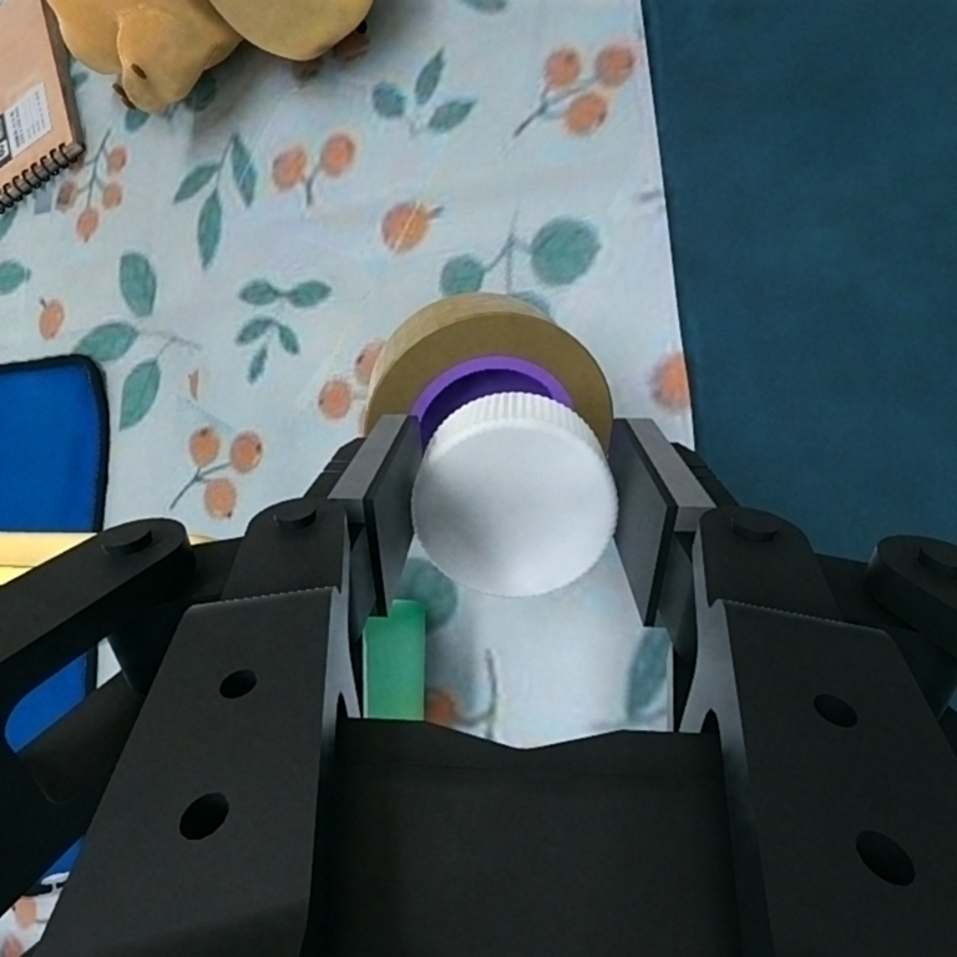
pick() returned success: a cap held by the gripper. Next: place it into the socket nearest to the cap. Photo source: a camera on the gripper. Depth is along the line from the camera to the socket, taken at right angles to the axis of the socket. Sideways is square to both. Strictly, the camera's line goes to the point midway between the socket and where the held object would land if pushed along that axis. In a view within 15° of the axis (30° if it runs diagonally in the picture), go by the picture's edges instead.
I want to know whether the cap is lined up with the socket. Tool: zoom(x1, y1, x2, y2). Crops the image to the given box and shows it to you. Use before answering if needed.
zoom(350, 280, 680, 610)
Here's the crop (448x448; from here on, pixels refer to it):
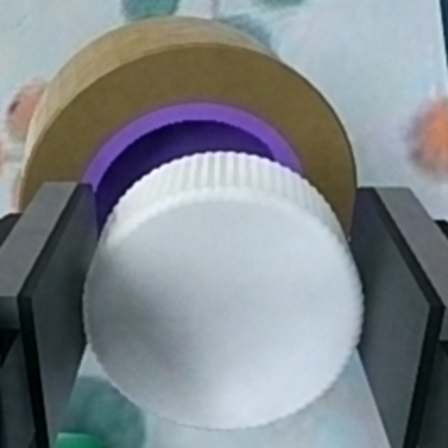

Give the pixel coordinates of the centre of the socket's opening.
[193, 219]

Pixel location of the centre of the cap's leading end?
[220, 272]

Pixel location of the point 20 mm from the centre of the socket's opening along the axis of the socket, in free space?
[212, 268]

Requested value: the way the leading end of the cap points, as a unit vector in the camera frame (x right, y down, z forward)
[0.06, -0.44, 0.90]

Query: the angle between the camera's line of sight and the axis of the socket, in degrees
27 degrees

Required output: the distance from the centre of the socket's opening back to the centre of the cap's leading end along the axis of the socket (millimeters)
27.9 mm

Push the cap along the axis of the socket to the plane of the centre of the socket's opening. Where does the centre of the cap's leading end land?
[192, 203]

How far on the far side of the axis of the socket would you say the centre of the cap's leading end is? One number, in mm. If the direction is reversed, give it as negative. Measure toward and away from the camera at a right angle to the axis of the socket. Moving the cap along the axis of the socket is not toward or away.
-3.5

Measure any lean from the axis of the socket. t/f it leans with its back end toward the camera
true
